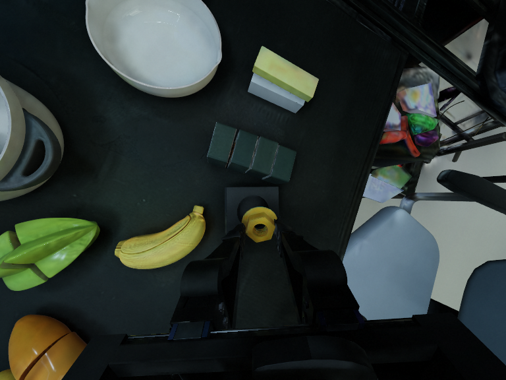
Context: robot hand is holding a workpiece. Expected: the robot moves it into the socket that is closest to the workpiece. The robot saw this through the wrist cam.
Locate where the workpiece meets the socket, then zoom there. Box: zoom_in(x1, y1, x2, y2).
zoom_in(220, 170, 320, 270)
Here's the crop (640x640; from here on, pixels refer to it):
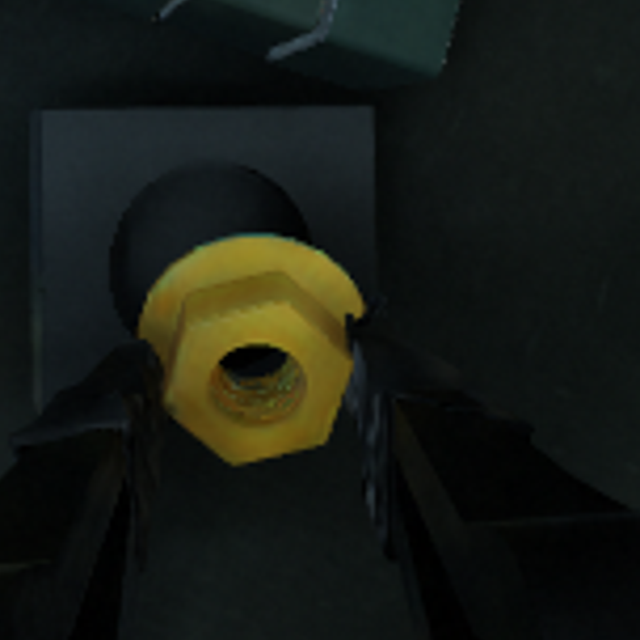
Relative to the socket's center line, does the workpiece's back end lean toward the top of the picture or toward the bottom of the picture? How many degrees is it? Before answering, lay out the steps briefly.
Leading end at [253, 338]
10 mm back along its center line: [256, 376]
If it were straight, that would be at [272, 350]
The difference has a component of 27.3 px toward the bottom of the picture
At about 7.23 px/mm, that's 27.3 / 7.23 = 3.8 mm
Its back end leans asin(3.8 / 10) = 22° that way, so its leading end points toward the top of the picture
Answer: down, 22°
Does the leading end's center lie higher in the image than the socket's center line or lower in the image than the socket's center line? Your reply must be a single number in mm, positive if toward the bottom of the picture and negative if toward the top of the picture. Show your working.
Leading end at [253, 338], socket at [213, 267]
Gap along the axis ≈ 24.1 mm
Pushed straight in, it lands at [216, 315]
Its miss has a component of 48.6 px toward the bottom of the picture
Scale that way ≈ 5.92 px/mm
Offset = 48.6 / 5.92 = 8.2 mm
Answer: 8.2
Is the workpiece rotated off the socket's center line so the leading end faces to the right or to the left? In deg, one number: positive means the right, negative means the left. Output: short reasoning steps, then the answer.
Leading end at [253, 338]
10 mm back along its center line: [256, 376]
If it were straight, that would be at [272, 350]
The difference has a component of 13.7 px to the left
At about 6.89 px/mm, that's 13.7 / 6.89 = 2.0 mm
Its back end leans asin(2.0 / 10) = 12° that way, so its leading end points to the right
Answer: 12
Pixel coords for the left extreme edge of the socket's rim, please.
[108, 269]
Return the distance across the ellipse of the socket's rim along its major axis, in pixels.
214 px
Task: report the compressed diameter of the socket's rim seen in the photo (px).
203 px
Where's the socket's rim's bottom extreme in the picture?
[213, 373]
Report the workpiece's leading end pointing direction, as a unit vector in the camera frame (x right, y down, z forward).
[-0.01, -0.35, 0.94]
